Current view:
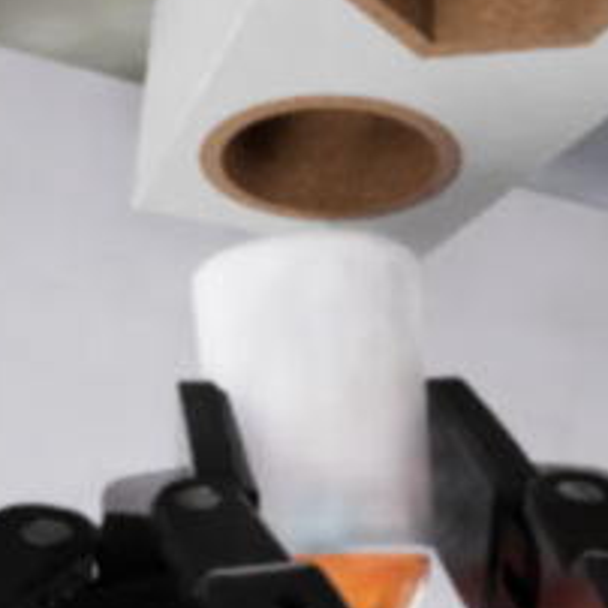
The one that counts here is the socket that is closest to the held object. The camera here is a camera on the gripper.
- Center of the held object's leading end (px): (302, 265)
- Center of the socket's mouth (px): (327, 164)
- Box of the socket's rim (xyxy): [220, 107, 438, 212]
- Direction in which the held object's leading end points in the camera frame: [-0.03, -0.97, 0.25]
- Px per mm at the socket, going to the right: 6.0
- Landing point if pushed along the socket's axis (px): (310, 142)
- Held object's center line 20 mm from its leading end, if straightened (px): (295, 385)
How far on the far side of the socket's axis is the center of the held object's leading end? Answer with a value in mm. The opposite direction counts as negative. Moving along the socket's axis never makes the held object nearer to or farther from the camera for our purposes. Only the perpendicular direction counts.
-7.3
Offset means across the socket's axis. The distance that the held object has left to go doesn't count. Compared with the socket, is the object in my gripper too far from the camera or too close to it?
It's too close to the camera.
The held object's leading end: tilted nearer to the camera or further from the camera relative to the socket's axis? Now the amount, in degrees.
5 degrees nearer
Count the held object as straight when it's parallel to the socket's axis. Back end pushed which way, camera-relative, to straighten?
Toward the camera.
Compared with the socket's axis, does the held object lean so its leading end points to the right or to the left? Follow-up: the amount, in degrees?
7 degrees left
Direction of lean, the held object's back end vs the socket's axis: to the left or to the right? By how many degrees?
7 degrees right
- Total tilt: 9 degrees
